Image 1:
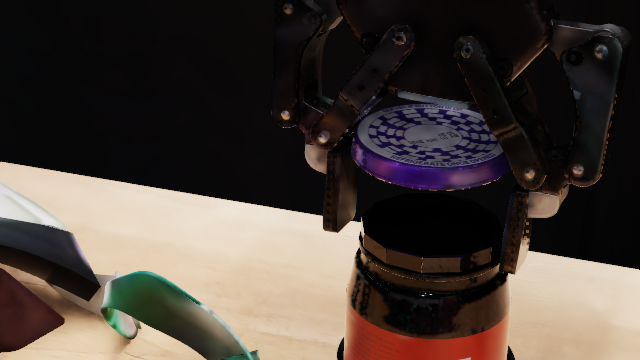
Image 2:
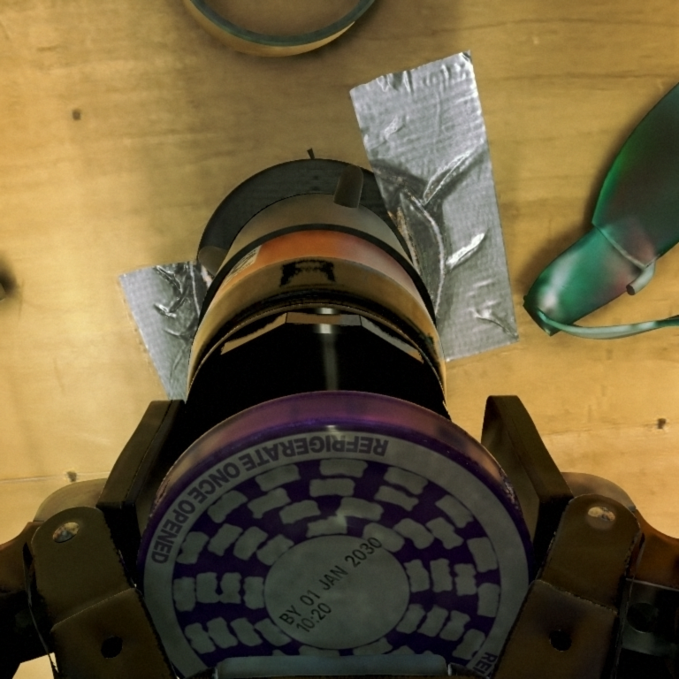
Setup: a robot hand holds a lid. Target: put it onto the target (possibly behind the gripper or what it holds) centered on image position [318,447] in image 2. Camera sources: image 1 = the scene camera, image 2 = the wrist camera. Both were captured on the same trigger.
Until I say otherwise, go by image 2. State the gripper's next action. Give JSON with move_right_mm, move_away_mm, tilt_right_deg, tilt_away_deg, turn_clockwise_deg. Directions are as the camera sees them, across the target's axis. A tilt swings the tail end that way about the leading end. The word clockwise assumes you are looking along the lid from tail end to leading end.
{"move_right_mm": -3.3, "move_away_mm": -4.9, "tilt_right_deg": 1, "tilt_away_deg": 1, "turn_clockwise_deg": 0}
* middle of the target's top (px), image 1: (431, 223)
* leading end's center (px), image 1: (431, 153)
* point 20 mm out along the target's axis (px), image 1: (434, 180)
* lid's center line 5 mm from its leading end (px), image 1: (432, 142)
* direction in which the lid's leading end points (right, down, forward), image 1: [-0.01, 0.89, 0.45]
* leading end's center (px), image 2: (336, 560)
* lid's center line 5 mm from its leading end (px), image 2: (336, 580)
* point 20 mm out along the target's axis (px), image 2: (317, 504)
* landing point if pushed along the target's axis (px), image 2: (333, 466)
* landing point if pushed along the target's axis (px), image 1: (428, 216)
